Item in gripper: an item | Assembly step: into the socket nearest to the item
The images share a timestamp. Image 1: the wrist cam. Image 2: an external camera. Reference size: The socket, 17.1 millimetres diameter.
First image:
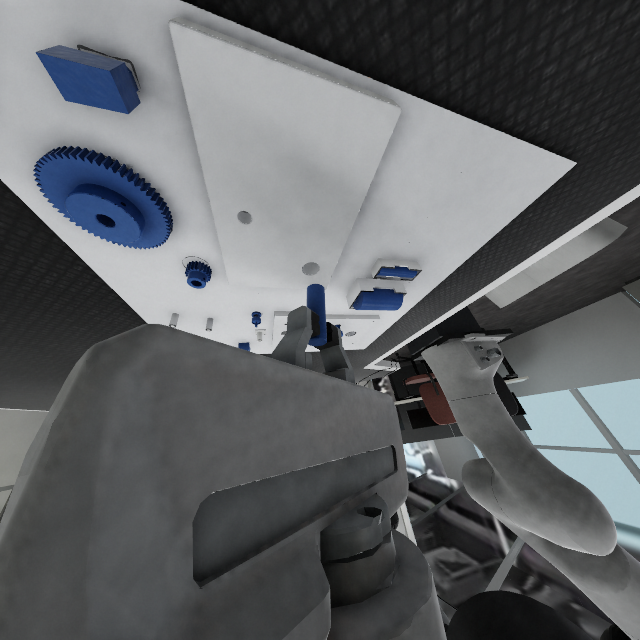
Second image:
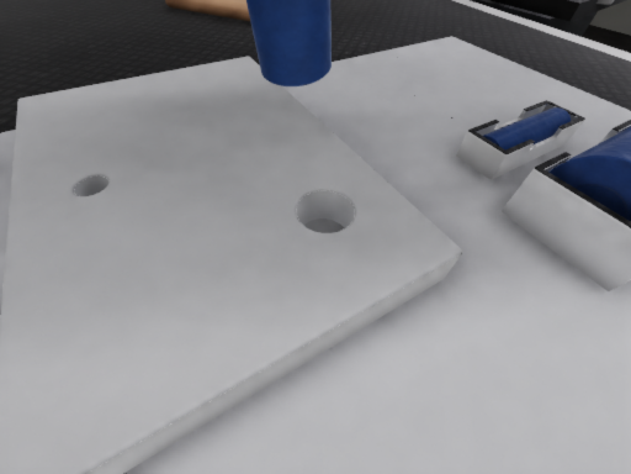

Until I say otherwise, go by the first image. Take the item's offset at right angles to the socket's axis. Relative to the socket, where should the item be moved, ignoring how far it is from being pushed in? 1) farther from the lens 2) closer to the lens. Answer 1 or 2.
1
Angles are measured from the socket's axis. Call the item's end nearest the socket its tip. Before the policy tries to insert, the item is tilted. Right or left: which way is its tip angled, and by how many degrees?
Right, 6.9 degrees
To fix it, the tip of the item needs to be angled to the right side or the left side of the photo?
It needs to be angled to the left side.
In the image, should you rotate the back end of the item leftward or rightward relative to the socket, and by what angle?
Rightward, 6.9°
